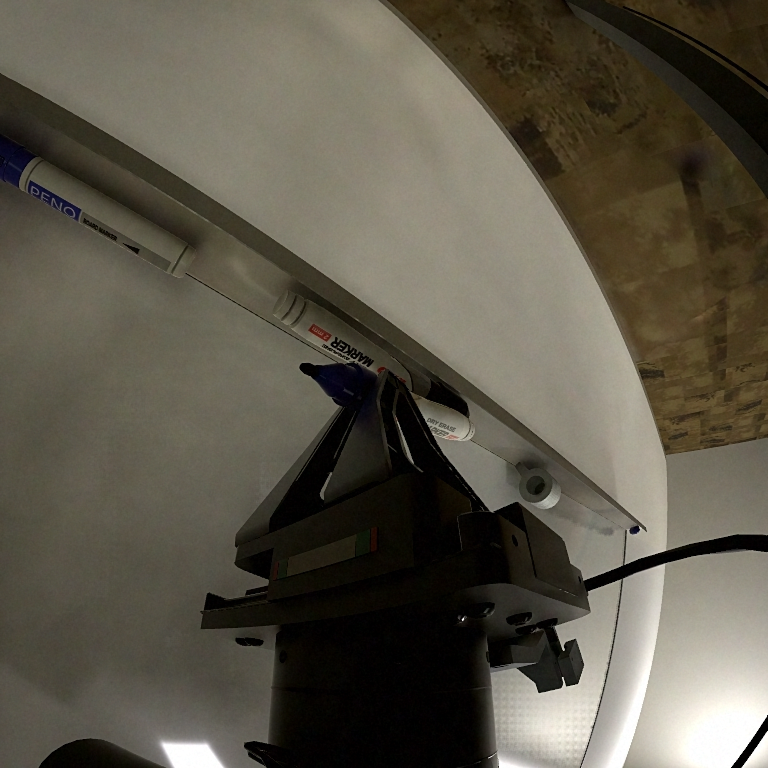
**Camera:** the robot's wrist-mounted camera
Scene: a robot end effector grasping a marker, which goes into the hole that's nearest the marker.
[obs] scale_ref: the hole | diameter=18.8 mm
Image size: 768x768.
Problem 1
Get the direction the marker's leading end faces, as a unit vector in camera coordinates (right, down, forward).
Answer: [0.61, 0.27, 0.75]
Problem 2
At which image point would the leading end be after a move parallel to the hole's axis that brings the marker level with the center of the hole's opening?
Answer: (535, 485)
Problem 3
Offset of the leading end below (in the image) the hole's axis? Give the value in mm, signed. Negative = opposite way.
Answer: 0
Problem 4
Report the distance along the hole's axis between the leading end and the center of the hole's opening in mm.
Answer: Hard to tell at this size: about 148 to 186 mm. A closer look would settle it.
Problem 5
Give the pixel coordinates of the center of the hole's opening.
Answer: (535, 485)
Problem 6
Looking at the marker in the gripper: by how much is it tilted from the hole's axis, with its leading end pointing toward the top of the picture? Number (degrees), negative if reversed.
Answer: 10
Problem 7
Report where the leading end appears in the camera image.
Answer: (465, 430)
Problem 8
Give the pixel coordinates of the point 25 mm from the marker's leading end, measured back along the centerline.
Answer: (445, 422)
